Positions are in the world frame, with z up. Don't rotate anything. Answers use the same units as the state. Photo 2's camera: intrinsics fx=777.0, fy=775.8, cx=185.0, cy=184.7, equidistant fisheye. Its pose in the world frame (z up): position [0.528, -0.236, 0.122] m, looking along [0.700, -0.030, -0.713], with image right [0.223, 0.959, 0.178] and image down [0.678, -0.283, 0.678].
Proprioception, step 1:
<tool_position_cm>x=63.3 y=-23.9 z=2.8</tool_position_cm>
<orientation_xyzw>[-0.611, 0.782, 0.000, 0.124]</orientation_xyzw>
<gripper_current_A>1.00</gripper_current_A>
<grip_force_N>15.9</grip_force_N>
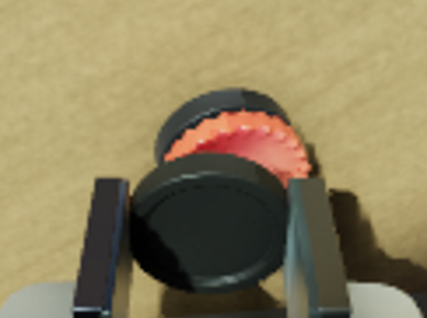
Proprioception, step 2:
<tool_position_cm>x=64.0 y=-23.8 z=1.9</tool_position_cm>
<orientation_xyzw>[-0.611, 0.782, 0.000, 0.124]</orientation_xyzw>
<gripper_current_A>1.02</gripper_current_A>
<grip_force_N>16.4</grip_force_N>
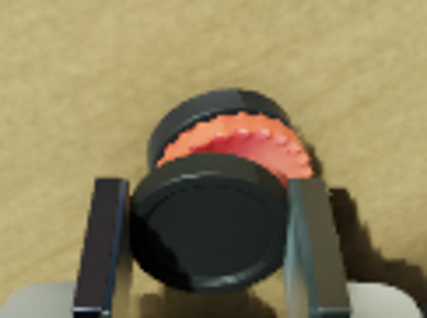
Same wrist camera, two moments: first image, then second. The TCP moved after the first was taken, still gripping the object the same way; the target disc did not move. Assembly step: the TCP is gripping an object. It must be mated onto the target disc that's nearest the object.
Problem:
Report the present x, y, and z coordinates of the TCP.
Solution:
x=64.0 y=-23.8 z=1.9

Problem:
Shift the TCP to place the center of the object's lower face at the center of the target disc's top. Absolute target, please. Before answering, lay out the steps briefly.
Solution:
Now at x=64.0 y=-23.8 z=1.9
Move by x=0.2 y=0.6 z=-0.6
x: 64.0 + 0.2 = 64.2
y: -23.8 + 0.6 = -23.2
z: 1.9 - 0.6 = 1.3
Answer: x=64.2 y=-23.2 z=1.3

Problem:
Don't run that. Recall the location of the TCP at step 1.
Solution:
x=63.3 y=-23.9 z=2.8

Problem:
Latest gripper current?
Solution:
1.02 A
